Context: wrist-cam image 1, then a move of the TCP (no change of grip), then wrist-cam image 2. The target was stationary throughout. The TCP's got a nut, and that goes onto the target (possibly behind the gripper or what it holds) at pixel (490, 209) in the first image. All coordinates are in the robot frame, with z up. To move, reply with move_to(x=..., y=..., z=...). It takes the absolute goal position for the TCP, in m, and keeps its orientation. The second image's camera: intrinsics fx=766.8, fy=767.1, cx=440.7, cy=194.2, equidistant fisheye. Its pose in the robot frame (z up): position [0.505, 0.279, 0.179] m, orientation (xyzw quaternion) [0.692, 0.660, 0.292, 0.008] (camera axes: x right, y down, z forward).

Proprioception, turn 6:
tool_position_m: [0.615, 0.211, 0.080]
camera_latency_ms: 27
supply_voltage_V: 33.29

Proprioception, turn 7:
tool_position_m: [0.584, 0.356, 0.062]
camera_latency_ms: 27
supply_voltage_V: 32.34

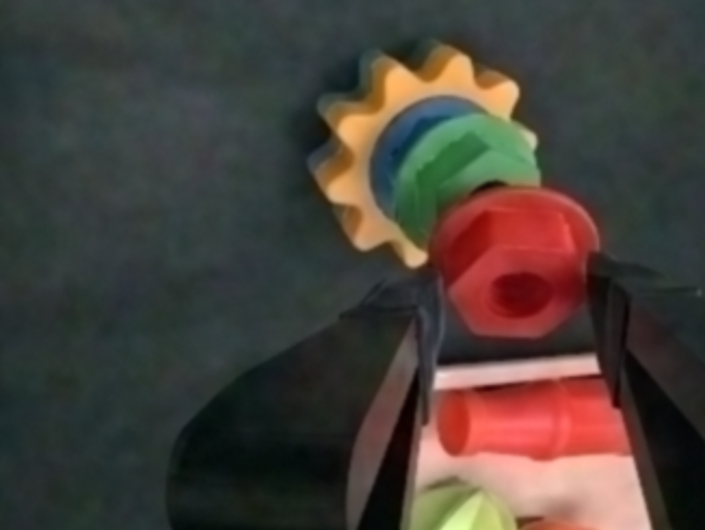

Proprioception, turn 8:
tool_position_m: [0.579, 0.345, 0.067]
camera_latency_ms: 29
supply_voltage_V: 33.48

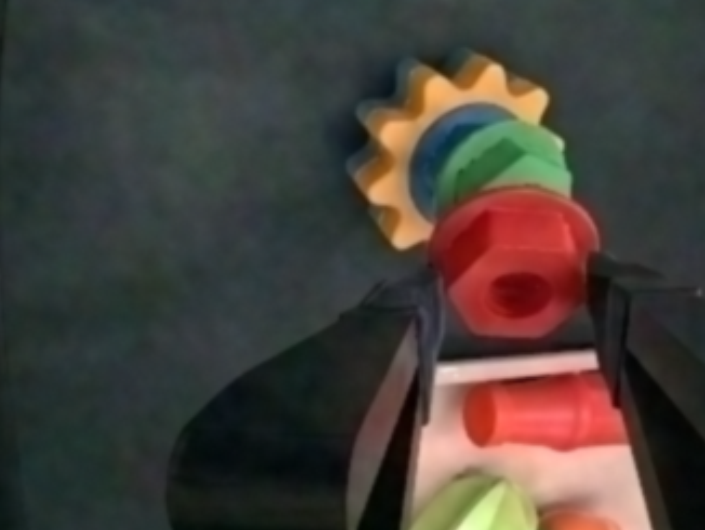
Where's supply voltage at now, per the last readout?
33.48 V

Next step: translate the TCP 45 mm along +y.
move_to(x=0.579, y=0.390, z=0.067)

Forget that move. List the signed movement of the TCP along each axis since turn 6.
[-0.036, 0.134, -0.013]
